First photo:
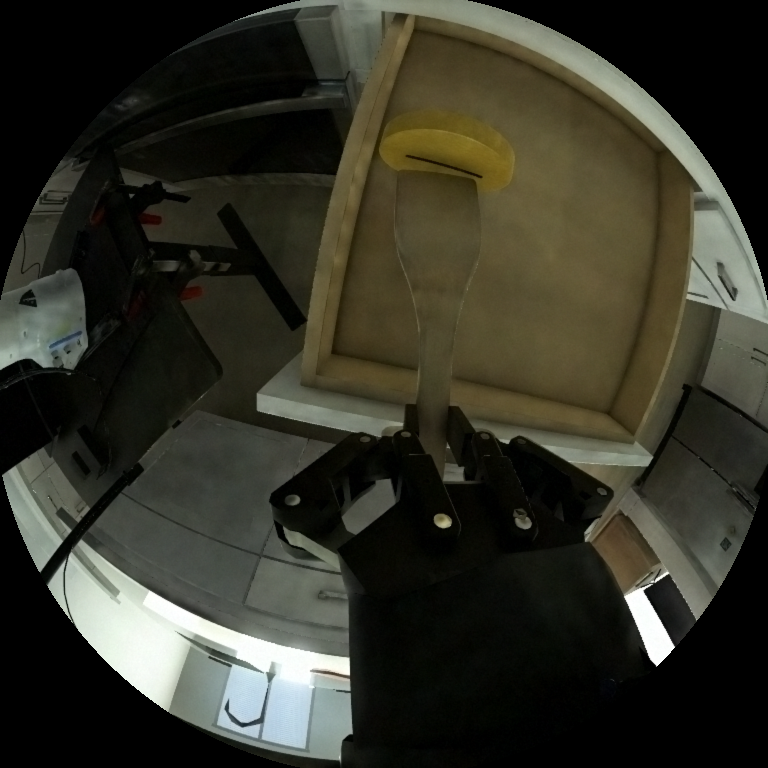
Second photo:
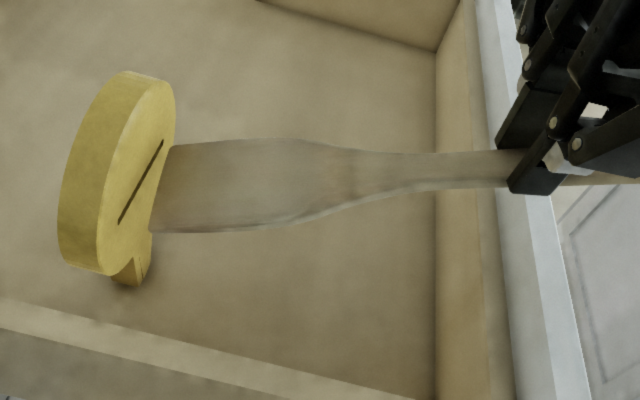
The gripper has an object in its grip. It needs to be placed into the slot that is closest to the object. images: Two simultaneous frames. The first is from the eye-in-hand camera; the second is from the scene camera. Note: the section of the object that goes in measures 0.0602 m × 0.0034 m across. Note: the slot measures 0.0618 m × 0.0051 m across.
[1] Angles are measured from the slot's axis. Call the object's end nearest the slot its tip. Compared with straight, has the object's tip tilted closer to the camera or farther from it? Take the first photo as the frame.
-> Farther from the camera.

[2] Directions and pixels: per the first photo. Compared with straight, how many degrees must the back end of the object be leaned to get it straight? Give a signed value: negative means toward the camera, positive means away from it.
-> +17°

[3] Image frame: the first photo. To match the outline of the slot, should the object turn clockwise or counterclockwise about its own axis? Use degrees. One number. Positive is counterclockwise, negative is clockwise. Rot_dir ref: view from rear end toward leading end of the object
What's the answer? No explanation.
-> -2

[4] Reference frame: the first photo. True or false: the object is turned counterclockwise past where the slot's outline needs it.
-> True

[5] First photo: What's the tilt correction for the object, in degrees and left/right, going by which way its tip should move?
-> 10° right

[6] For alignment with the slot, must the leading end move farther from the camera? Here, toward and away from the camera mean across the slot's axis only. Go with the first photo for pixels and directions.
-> yes

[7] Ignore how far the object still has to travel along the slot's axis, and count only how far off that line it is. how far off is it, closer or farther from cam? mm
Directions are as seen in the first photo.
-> closer, 2.7 mm

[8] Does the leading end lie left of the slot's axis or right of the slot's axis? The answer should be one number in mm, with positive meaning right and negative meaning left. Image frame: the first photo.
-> -4.1

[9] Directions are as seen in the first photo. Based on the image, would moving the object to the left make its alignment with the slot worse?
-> Yes

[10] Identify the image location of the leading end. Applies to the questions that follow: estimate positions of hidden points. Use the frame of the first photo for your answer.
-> (437, 173)

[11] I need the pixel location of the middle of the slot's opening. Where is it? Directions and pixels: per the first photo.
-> (444, 165)

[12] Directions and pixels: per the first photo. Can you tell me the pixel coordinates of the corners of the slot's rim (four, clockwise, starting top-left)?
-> (405, 154), (483, 176), (481, 178), (405, 156)

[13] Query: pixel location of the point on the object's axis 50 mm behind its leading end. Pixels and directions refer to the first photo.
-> (438, 225)

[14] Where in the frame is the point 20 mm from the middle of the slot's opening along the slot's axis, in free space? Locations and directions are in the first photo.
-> (440, 186)

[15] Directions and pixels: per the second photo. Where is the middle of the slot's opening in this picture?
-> (142, 178)

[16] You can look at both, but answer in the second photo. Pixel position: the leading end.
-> (157, 187)

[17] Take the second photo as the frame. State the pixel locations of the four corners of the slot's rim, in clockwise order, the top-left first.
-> (163, 137), (163, 143), (117, 227), (117, 220)

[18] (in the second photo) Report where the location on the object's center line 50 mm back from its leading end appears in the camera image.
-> (255, 181)

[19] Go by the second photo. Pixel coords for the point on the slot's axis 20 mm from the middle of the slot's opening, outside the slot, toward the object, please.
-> (180, 189)

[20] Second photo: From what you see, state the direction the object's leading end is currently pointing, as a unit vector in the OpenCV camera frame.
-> [-1.00, 0.05, 0.06]

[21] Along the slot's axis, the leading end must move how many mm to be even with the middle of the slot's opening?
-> 9.8 mm

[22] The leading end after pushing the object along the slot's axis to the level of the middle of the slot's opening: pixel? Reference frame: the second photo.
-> (139, 181)

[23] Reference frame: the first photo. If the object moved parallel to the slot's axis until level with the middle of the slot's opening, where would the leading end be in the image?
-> (439, 162)

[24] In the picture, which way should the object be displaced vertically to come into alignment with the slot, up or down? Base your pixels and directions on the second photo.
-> Up
